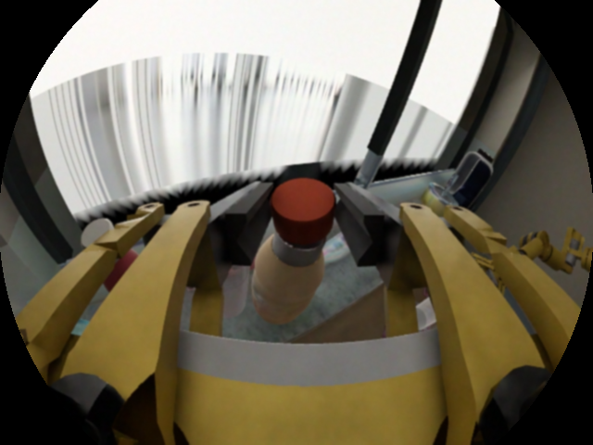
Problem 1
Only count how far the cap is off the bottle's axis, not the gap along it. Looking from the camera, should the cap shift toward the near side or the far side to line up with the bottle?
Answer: Near side

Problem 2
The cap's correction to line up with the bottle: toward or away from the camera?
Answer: Toward

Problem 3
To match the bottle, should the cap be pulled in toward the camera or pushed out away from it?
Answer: Pulled in

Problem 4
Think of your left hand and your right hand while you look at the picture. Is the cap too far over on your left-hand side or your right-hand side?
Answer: It's too far over on the left-hand side.

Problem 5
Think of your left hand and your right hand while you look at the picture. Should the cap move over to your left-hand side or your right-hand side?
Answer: It should move over to the right-hand side.

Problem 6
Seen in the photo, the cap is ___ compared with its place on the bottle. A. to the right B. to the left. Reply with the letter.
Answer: B

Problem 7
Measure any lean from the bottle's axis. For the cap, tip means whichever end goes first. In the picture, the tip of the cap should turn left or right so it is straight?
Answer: left

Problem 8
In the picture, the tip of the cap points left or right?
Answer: right

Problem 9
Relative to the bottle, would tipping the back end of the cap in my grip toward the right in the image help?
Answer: Yes

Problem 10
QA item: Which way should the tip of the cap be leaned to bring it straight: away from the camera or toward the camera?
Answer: The tip should be leaned 8.4° toward the camera.
